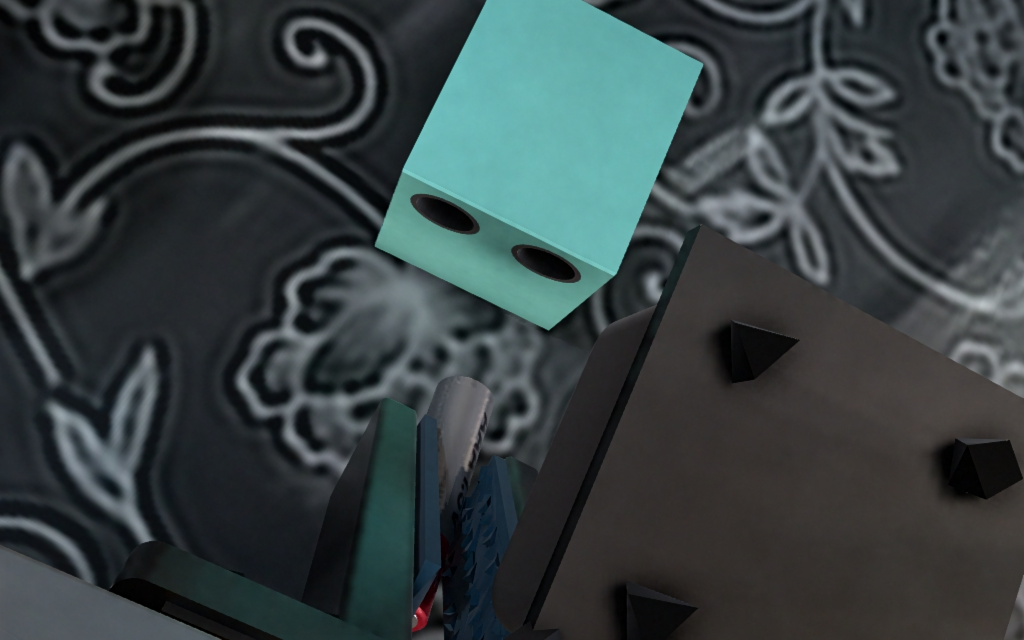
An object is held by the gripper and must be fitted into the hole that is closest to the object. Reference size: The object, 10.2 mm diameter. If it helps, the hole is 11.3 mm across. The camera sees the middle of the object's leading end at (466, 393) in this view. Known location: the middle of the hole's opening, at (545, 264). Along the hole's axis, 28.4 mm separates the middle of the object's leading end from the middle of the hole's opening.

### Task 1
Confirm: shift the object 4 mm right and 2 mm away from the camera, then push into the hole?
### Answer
No. Tilt the object's tail end 5° left and 26° away from the camera, pivoting on its leading end. Then make that move, and guide it straight in.
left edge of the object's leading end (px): (437, 383)
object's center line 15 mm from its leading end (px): (443, 462)
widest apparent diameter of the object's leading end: 60 px
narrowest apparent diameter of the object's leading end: 38 px
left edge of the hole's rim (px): (517, 251)
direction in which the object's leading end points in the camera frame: [0.22, -0.69, 0.69]
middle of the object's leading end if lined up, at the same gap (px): (484, 405)
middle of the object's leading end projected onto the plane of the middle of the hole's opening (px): (529, 251)
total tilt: 27°
